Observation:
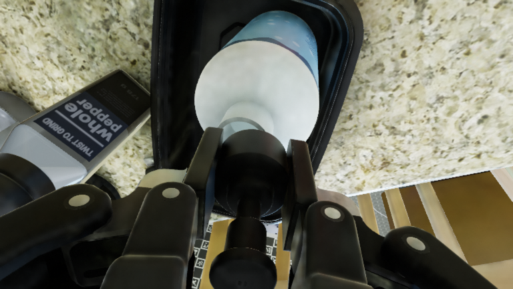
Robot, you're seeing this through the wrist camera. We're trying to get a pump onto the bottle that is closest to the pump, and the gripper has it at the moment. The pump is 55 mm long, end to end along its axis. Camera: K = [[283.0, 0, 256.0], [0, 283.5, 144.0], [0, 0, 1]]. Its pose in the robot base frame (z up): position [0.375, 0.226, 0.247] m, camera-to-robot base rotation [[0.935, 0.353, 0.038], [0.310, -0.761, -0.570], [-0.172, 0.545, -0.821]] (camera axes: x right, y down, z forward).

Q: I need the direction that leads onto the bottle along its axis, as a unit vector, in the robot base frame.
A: [0.00, 0.00, -1.00]
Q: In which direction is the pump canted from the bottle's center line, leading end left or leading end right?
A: left
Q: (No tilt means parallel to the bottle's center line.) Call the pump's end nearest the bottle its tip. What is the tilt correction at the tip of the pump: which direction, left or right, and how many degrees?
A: Right, 6°
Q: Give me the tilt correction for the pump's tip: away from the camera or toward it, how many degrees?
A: Toward the camera, 8°
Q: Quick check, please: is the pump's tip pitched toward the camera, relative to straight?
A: No
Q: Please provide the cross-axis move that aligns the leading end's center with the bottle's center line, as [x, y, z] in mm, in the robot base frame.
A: [-6.8, -0.2, 0.0]
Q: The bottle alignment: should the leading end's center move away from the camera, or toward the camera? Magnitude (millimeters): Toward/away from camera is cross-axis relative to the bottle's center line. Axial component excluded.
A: 0 mm
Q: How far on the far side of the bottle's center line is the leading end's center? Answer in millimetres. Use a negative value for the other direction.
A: 0
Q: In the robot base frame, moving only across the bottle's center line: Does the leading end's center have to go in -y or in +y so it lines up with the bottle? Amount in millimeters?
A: 0 mm
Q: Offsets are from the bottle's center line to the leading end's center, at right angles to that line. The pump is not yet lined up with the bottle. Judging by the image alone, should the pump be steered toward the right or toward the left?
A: Toward the left
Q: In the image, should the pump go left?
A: Yes
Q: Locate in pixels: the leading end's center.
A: (252, 159)
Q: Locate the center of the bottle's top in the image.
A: (241, 142)
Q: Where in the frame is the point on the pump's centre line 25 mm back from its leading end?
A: (249, 198)
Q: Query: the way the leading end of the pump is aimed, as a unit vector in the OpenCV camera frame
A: [0.03, -0.46, 0.89]
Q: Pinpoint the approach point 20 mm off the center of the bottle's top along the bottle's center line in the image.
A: (230, 171)
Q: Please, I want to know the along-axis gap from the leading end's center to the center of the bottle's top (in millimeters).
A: 9
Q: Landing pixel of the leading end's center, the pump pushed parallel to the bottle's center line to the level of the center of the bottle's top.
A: (256, 147)
